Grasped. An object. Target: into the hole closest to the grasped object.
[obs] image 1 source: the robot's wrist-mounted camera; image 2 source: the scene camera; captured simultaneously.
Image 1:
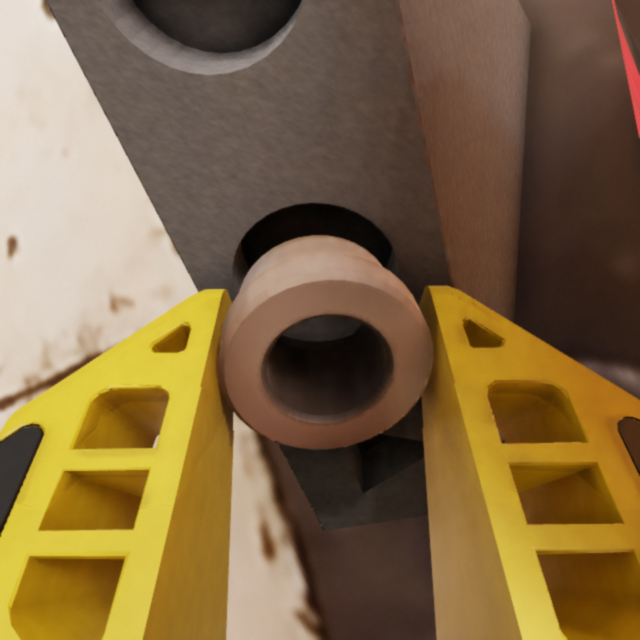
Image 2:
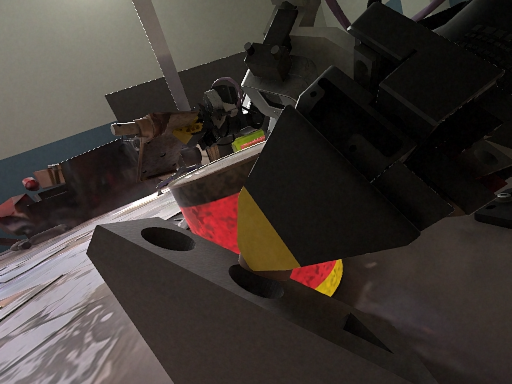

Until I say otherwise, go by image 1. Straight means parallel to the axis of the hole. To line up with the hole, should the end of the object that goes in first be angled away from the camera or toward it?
toward
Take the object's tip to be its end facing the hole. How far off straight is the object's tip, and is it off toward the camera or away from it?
8.1°, away from the camera
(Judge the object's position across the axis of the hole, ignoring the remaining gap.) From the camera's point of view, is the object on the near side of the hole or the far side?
The far side.
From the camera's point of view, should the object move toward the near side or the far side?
Toward the near side.
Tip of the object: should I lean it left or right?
Right.
